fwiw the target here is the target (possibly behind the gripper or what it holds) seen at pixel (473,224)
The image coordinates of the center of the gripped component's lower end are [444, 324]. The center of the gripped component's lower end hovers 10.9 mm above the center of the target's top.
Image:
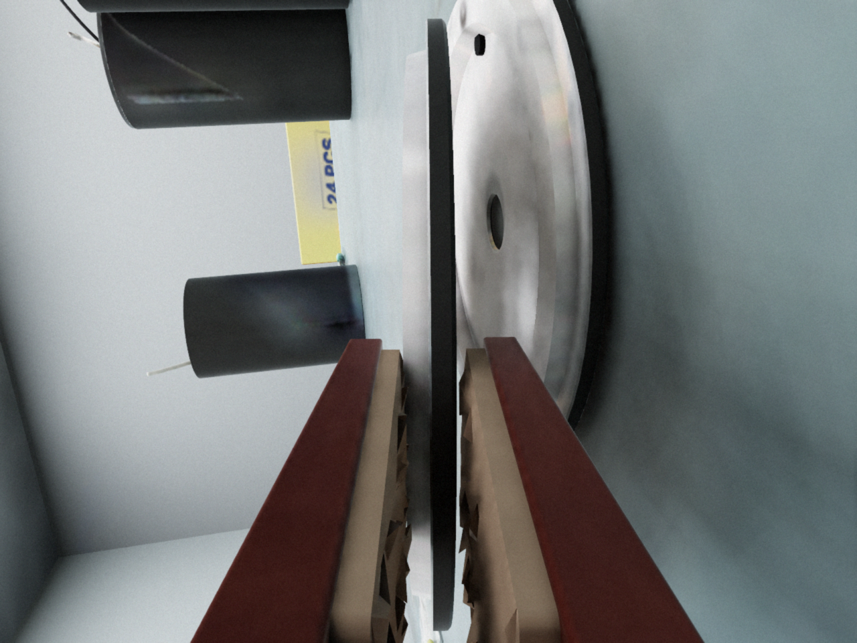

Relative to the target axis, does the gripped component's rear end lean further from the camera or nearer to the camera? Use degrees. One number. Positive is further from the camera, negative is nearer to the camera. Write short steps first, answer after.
Leading end at [444, 324]
10 mm back along its center line: [386, 324]
If it were straight, that would be at [386, 330]
The difference has a component of 1.3 px further from the camera
At about 0.75 px/mm, that's 1.3 / 0.75 = 1.7 mm
Its rear end leans asin(1.7 / 10) = 10° that way, so its leading end points nearer to the camera
Final answer: 10

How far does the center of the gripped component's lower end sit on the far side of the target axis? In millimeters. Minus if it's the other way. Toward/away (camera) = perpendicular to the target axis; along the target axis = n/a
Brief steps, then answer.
Leading end at [444, 324], target at [473, 224]
Gap along the axis ≈ 10.9 mm
Pushed straight on, it lands at [504, 317]
Its miss has a component of 23.3 px nearer to the camera
Scale that way ≈ 1.45 px/mm
Offset = 23.3 / 1.45 = 16.1 mm
Final answer: -16.1
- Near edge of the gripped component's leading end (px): [457, 357]
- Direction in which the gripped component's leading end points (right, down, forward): [1.00, -0.01, 0.00]
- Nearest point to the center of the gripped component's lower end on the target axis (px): [420, 228]
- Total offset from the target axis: 24.0 mm
